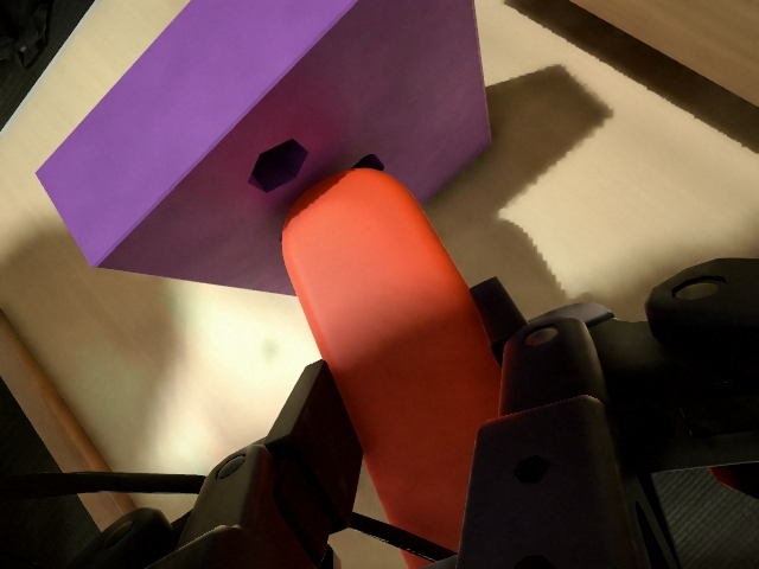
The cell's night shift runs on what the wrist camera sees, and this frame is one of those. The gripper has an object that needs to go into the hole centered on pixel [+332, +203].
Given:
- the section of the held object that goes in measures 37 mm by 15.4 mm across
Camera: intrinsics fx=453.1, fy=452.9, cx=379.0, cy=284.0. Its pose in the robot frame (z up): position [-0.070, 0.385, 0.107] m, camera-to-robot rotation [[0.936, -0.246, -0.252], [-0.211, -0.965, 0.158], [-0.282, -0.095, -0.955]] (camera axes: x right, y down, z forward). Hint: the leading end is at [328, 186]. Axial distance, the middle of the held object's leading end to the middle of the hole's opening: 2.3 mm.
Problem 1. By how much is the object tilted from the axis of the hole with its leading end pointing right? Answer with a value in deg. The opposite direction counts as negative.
12

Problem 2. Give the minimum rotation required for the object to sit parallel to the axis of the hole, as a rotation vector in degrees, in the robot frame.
[-2, -1, 12]

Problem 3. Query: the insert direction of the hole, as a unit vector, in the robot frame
[-0.45, 0.90, 0.00]

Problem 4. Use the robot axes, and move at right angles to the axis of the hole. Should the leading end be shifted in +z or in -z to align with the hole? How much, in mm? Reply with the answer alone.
-z, 13.8 mm

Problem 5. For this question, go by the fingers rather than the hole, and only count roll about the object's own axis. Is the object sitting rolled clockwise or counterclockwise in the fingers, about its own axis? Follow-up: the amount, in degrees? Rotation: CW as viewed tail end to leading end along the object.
clockwise, 3 degrees

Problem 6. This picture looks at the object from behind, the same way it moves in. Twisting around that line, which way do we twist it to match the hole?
Counterclockwise.

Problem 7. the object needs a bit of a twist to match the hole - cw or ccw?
ccw

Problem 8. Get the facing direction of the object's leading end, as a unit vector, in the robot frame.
[-0.24, 0.97, 0.03]

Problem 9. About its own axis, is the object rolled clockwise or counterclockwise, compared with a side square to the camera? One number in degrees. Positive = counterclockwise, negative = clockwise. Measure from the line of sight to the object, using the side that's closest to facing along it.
8

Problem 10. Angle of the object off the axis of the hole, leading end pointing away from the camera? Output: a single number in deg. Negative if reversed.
-3

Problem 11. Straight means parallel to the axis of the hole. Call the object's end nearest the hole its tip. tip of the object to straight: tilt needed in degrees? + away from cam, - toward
+3°

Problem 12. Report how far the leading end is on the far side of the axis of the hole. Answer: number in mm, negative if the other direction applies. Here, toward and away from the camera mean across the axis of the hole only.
-14.2
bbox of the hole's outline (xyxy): [279, 154, 383, 248]
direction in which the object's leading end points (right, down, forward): [-0.44, -0.88, 0.18]
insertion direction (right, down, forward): [-0.61, -0.75, 0.25]
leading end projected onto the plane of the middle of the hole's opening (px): [323, 180]
